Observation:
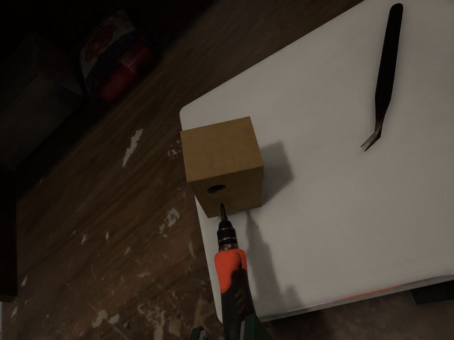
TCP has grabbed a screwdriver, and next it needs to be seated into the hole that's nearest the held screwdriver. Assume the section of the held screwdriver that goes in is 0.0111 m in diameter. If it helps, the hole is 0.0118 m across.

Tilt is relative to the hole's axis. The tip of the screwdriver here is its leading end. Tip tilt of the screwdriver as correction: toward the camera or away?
As correction, the tip should be tilted 5° toward the camera.
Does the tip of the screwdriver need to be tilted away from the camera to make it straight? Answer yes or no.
no
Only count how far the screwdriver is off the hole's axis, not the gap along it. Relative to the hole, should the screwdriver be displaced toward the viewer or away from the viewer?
Toward the viewer
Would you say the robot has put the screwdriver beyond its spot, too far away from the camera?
Yes
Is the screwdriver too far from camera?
Yes
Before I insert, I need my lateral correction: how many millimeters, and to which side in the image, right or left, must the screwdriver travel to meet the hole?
1 mm, left
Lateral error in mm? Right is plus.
1 mm
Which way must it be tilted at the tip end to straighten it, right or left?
left
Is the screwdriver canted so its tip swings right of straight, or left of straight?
Right
